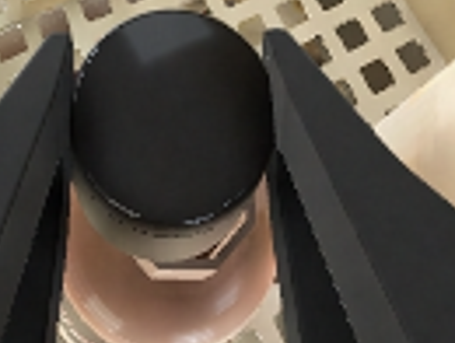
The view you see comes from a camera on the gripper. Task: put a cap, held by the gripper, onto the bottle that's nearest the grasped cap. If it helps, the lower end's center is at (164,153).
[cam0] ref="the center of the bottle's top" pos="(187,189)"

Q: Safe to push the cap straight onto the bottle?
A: No. Tilt the cap's rear end 4 deg right and 4 deg down in the image, pivoting on its lower end. Move the cap 4.2 mm right and 3.2 mm down in the image. Then guide it straight on.
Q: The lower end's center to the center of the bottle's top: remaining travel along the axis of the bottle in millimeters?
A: Unclear from nearly end-on: about 0 to 13 mm. A look from the side would settle it.
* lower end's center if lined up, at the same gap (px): (193,179)
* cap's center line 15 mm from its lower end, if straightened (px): (173,129)
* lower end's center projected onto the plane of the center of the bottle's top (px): (159,164)
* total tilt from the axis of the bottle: 6 deg
